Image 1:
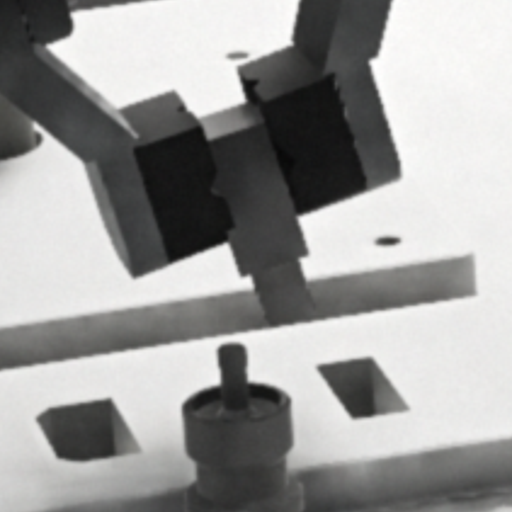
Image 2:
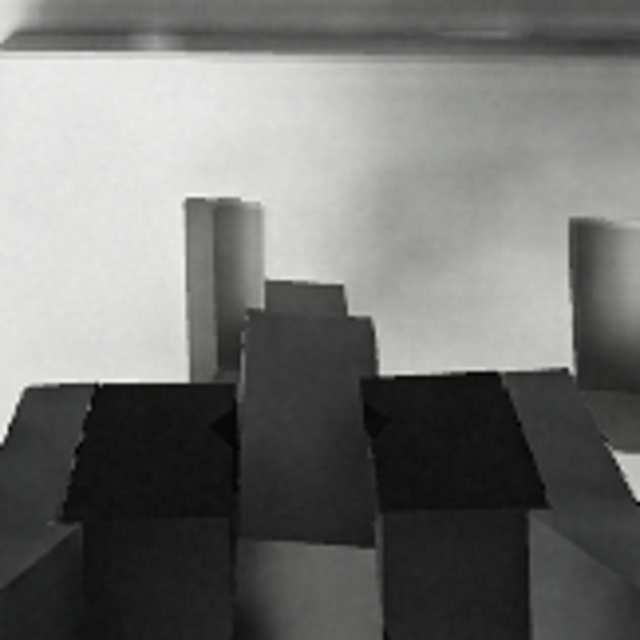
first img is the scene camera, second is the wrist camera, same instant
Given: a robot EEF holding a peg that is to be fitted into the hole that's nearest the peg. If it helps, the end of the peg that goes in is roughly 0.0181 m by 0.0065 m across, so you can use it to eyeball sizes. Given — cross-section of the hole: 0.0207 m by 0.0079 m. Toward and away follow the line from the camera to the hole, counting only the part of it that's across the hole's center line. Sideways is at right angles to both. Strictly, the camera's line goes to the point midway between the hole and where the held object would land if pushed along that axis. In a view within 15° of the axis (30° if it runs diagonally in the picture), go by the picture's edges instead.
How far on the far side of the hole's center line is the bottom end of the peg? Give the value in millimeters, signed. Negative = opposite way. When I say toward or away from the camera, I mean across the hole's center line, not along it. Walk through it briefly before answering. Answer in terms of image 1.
Image 1: leading end at (283, 297), hole at (362, 387)
Image 2: leading end at (296, 394), hole at (226, 310)
Let g be the gap along the axis, d the offset away from image 1's camera, and s the offset to the right in image 1
s ≈ -9.4 mm
In image 1 it looks 12.4 mm out along the axis: 0.93 g + 0.37 d = 12.4
In image 2 it looks 2.1 mm out along the axis: 0.46 g + 0.84 d + 0.3 s = 2.1
Solving: g = 14.1 mm, d = -1.8 mm
Answer: -1.8

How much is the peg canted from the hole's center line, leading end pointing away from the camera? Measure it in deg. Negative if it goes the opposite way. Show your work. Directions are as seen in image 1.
If it were straight, the peg would be seen about 69° from end-on
It's seen about 68° from end-on
Its rear end leans 69 - 68 = 1° closer to the camera, so its leading end points farther from the camera
Answer: 1

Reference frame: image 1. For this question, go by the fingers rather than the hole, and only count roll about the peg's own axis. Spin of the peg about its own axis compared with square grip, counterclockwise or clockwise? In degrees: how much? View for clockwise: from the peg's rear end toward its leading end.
6° clockwise

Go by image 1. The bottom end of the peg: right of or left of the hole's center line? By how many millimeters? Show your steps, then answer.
Leading end at (283, 297), hole at (362, 387)
Gap along the axis ≈ 14.1 mm
Pushed straight in, it lands at (291, 397)
Its miss has a component of 71.1 px left
Scale that way ≈ 7.6 px/mm
Offset = 71.1 / 7.6 = 9.4 mm
Answer: 9.4 mm left

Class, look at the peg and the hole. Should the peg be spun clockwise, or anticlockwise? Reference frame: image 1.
anticlockwise

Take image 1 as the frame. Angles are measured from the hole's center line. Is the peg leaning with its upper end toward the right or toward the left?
Its upper end is leaning toward the left.

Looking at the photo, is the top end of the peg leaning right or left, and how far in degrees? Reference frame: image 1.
Left, 12°

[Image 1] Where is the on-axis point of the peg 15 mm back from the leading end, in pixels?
(251, 195)

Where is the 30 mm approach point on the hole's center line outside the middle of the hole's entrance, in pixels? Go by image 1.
(346, 173)

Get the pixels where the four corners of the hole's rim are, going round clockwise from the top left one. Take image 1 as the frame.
(314, 364), (371, 355), (411, 409), (352, 419)

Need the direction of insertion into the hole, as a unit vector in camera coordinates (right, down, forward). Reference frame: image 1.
[0.08, 0.93, 0.36]

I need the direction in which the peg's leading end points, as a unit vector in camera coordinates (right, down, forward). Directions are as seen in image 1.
[0.29, 0.88, 0.37]

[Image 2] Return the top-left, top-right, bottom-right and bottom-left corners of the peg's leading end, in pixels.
(265, 278), (344, 284), (328, 511), (248, 505)

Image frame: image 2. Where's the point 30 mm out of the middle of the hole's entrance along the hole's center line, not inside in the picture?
(118, 495)

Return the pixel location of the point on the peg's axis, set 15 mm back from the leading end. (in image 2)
(301, 511)

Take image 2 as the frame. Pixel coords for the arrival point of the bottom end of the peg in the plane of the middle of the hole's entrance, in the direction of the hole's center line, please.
(325, 318)

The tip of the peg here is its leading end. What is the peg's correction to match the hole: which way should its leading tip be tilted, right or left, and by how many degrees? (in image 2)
Right, 11 degrees

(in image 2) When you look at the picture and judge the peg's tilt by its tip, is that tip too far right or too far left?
The tip is too far left.
